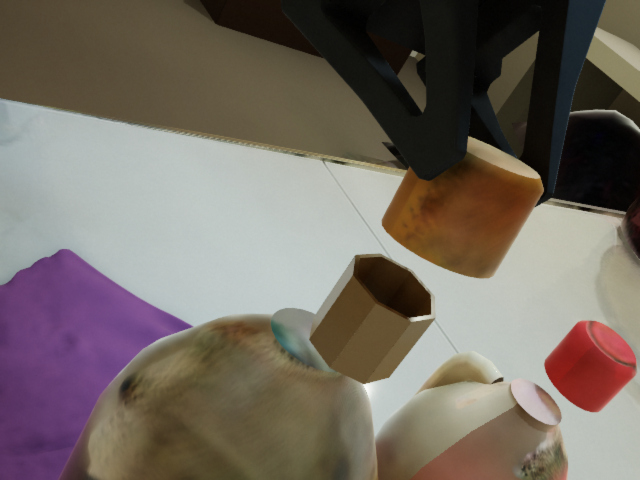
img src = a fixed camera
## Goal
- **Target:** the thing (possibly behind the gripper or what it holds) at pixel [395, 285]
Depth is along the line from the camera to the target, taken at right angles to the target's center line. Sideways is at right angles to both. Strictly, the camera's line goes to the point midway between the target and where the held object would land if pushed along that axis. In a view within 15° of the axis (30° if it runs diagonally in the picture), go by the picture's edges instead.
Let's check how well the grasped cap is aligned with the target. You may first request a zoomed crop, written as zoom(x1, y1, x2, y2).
zoom(280, 90, 560, 370)
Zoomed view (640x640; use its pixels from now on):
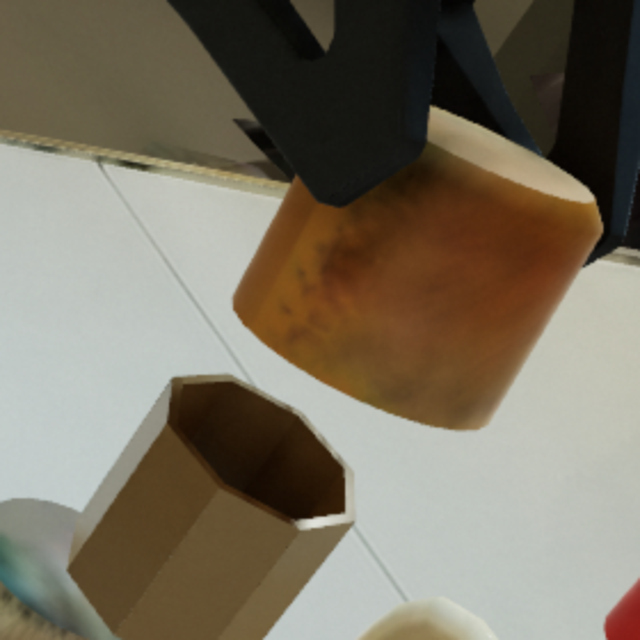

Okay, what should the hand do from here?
Tilt the grasped cap's rear end 9° right and 8° to the near side, pivoting on its lower end. Shift the grasped cap 0.0030 m left and 0.0020 m to the near side. Then slide it straight on.

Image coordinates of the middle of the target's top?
(263, 447)

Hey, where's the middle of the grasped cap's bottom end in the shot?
(361, 355)

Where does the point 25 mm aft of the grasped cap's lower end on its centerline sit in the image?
(455, 169)

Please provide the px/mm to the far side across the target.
3.8

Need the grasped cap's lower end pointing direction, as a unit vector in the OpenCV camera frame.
[-0.38, 0.86, 0.33]

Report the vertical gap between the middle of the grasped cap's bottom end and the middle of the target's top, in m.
0.0169 m

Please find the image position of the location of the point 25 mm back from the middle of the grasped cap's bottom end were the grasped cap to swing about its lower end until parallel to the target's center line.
(481, 192)

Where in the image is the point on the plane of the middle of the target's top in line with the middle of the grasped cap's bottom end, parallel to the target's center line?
(287, 456)

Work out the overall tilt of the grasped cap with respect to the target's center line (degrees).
12°
